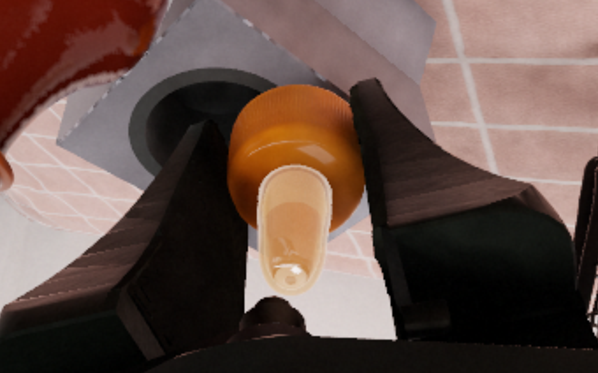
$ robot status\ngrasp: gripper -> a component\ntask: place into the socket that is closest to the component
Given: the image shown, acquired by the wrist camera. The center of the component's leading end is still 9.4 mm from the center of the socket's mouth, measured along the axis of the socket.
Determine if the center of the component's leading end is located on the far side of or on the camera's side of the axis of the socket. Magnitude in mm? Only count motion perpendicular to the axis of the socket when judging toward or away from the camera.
5.8 mm to the camera's side
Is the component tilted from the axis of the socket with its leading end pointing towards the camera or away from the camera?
away
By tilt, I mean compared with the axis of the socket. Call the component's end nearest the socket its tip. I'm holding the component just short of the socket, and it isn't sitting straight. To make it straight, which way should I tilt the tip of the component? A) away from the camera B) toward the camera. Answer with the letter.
B
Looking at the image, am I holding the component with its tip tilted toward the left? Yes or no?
No
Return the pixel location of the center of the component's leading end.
[297, 144]
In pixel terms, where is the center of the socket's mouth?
[217, 137]
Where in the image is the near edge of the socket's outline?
[213, 81]
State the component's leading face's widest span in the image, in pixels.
135
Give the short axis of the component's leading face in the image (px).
116
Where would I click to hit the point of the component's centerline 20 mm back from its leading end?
[297, 190]
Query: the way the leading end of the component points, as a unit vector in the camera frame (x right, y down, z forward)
[0.03, -0.50, 0.87]
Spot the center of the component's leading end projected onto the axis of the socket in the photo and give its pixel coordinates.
[217, 164]
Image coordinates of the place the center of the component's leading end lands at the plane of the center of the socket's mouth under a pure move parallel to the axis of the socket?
[295, 118]
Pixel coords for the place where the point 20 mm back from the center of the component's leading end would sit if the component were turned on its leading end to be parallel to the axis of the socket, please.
[303, 207]
